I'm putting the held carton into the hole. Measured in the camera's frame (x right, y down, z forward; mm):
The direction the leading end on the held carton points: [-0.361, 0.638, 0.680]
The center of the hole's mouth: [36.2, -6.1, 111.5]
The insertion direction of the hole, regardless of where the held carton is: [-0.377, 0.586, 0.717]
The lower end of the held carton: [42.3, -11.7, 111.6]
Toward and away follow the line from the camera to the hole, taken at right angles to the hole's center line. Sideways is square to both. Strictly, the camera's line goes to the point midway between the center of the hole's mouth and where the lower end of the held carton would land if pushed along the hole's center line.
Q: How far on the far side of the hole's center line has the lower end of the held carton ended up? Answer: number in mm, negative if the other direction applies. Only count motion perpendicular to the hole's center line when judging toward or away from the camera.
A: +6.2
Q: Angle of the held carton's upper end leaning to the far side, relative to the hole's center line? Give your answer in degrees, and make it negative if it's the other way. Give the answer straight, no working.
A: +2
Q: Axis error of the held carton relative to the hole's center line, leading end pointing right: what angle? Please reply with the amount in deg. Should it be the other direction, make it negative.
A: +3
